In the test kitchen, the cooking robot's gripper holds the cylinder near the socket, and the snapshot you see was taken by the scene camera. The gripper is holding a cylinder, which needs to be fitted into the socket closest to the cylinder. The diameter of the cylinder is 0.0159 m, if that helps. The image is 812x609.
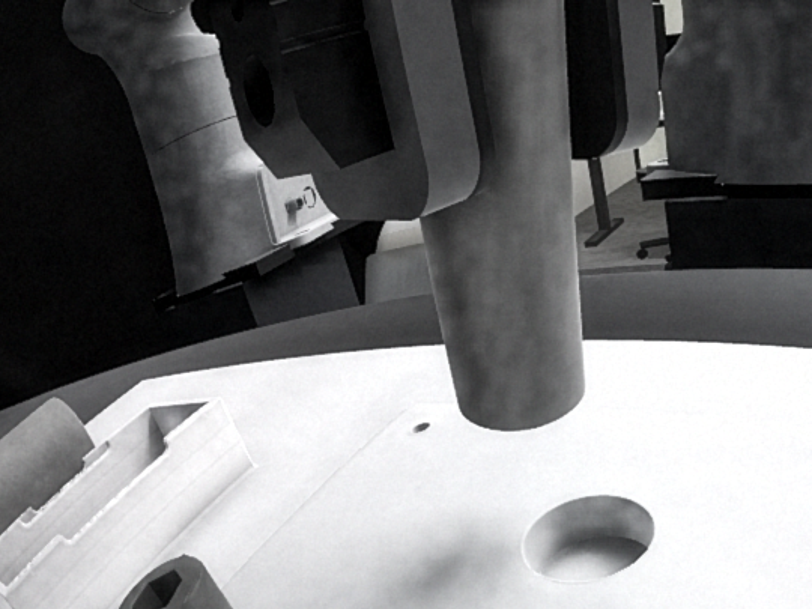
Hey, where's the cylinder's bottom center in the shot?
(521, 394)
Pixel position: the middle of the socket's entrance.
(587, 534)
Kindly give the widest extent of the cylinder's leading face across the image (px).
128 px
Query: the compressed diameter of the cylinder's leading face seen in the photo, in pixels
71 px
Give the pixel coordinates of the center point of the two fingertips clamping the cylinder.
(478, 105)
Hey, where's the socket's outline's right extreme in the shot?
(652, 518)
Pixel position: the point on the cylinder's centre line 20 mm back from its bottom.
(501, 245)
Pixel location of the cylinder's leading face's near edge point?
(528, 432)
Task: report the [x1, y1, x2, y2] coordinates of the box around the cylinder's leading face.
[458, 360, 585, 434]
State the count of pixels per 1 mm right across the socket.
7.8
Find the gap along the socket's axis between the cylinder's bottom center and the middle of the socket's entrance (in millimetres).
17 mm
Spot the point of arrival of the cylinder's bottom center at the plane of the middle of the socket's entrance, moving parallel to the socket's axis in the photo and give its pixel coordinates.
(550, 506)
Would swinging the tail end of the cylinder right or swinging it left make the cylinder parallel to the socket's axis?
left
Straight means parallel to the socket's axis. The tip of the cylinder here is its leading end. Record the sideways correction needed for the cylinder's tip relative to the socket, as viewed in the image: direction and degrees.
Right, 5°
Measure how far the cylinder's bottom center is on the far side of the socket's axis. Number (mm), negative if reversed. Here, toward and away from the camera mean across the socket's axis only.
8
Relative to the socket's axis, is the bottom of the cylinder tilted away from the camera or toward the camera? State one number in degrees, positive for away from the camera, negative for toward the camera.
10
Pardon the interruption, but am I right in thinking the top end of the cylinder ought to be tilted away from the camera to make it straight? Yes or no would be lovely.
Yes
